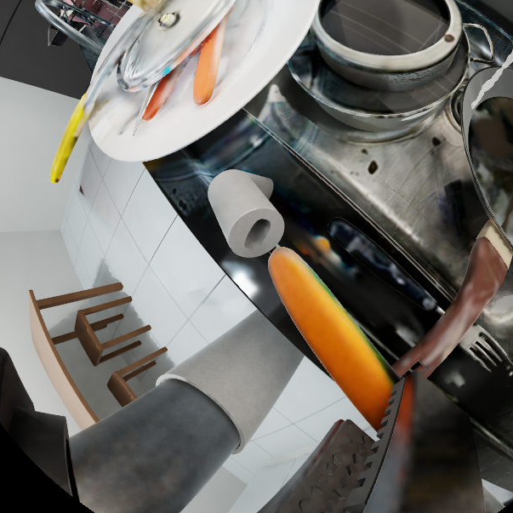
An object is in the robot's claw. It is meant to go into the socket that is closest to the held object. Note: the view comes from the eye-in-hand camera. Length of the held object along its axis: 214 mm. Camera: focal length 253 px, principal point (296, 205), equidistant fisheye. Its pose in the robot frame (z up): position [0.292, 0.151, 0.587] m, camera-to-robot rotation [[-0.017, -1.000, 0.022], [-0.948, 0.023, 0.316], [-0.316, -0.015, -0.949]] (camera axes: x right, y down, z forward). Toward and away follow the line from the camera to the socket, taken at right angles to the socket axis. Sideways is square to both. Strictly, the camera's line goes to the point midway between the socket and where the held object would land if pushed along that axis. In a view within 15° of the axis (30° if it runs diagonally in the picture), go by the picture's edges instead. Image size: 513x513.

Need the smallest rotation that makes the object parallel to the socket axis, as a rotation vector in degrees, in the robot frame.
[1, -1, 0]
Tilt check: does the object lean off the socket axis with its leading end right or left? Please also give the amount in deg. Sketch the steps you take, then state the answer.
Leading end at (276, 254)
50 mm back along its center line: (347, 354)
If it were straight, that would be at (348, 354)
The difference has a component of 0.9 px left
At about 3.33 px/mm, that's 0.9 / 3.33 = 0.3 mm
Its rear end leans asin(0.3 / 50) = 0° that way
Answer: 0 degrees
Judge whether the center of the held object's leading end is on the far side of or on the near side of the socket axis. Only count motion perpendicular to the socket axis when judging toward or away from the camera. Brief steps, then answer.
Leading end at (276, 254), socket at (257, 234)
Gap along the axis ≈ 22.2 mm
Pushed straight in, it lands at (256, 224)
Its miss has a component of 8.7 px to the near side
Scale that way ≈ 1.55 px/mm
Offset = 8.7 / 1.55 = 5.6 mm
Answer: Near side
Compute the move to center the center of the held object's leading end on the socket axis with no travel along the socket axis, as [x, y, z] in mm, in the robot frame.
[-4.9, 1.1, -3.3]
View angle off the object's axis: 48 degrees
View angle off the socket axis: 43 degrees
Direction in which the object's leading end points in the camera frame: [-0.47, -0.49, 0.74]
